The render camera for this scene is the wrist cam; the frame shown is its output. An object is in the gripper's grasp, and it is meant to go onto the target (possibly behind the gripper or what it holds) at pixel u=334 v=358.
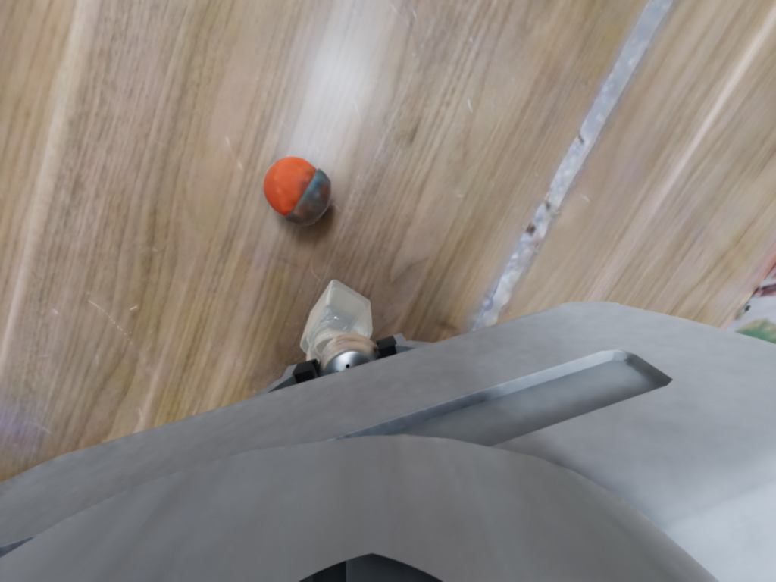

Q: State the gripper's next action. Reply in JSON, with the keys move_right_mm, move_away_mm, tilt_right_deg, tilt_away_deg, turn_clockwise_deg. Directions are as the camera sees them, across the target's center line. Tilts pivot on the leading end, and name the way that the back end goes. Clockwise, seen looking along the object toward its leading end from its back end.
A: {"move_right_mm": -9.3, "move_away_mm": 1.0, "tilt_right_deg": 0, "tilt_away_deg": 7, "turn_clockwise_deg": 0}
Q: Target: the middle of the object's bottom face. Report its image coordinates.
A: (350,362)
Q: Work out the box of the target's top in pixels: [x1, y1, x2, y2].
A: [306, 333, 360, 382]
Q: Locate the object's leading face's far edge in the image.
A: (348,390)
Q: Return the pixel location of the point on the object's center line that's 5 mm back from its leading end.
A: (350,365)
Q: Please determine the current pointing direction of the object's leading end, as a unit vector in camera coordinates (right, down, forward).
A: [-0.14, -0.12, 0.98]
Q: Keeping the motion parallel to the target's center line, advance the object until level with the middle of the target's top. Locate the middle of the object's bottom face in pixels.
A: (350,357)
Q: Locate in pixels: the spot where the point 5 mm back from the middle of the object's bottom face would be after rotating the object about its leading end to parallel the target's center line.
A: (350,366)
